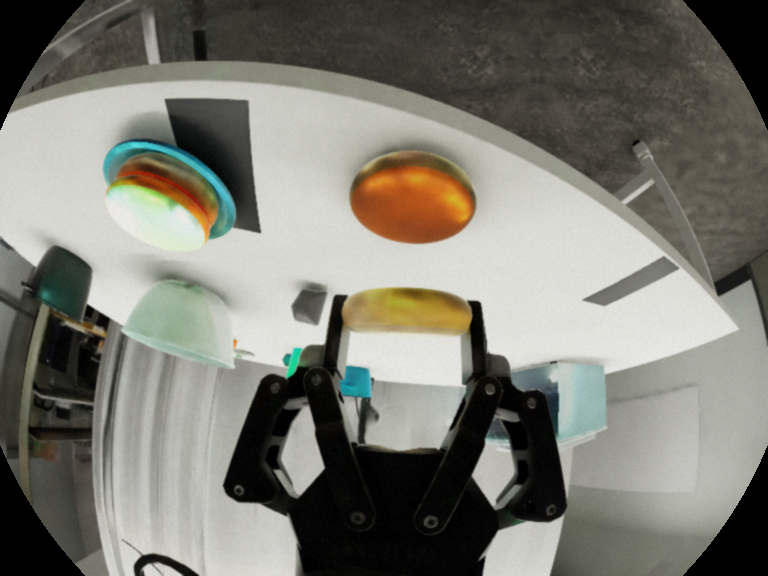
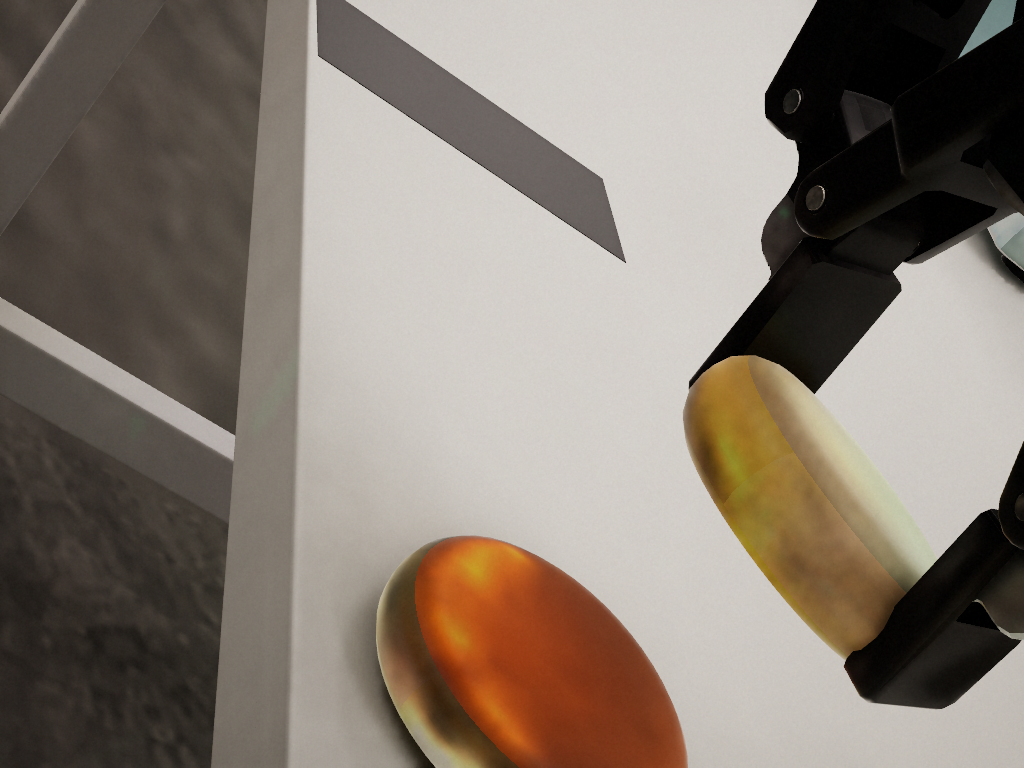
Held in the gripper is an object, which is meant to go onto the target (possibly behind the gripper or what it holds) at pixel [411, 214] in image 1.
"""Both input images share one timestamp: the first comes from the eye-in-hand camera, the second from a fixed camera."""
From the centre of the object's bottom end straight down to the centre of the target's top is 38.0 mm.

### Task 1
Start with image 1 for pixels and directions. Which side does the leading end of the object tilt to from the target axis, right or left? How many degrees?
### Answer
0°
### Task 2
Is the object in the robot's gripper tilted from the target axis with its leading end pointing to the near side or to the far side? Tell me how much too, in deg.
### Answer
near side, 12°
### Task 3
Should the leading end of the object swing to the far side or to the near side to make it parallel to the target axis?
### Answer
far side
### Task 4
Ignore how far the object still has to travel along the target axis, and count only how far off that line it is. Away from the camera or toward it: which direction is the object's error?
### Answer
Away from the camera.
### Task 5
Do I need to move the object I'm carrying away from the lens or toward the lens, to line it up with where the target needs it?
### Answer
I need to move it toward the lens.
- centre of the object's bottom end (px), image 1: (409, 297)
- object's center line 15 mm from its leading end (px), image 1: (407, 327)
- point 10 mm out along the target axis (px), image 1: (411, 230)
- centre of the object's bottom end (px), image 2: (775, 545)
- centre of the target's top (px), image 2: (565, 667)
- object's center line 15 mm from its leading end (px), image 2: (845, 493)
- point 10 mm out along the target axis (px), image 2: (603, 631)
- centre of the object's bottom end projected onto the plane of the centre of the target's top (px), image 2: (630, 681)
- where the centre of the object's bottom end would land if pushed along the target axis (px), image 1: (411, 233)
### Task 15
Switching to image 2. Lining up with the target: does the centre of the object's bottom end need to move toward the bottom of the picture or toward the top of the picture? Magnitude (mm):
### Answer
up, 9.6 mm
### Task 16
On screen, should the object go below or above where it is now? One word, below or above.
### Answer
above
